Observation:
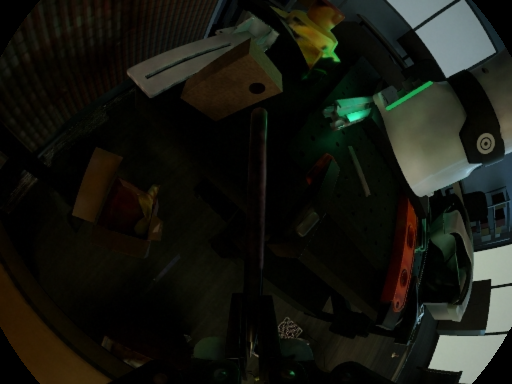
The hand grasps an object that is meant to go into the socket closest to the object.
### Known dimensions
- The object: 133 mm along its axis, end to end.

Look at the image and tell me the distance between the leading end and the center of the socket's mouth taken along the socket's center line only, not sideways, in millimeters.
22.0
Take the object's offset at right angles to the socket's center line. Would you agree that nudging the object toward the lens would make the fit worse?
Yes
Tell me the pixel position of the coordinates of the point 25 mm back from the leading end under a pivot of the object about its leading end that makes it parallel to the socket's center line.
[257, 149]
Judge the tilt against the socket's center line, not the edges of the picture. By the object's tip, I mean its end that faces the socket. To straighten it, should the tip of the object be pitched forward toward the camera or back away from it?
The tip should be pitched back away from the camera.
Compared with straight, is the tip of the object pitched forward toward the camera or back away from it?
The tip is pitched forward toward the camera.
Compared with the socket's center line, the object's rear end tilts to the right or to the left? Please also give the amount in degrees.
1° right
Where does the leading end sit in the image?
[259, 110]
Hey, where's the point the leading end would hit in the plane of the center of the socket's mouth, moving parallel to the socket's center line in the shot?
[260, 85]
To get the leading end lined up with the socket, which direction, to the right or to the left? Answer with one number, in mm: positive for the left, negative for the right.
2.2
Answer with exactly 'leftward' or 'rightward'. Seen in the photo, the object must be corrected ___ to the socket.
leftward
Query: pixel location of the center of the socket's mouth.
[257, 88]
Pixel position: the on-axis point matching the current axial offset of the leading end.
[255, 114]
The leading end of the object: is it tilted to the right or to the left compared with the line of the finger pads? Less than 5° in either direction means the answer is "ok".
ok
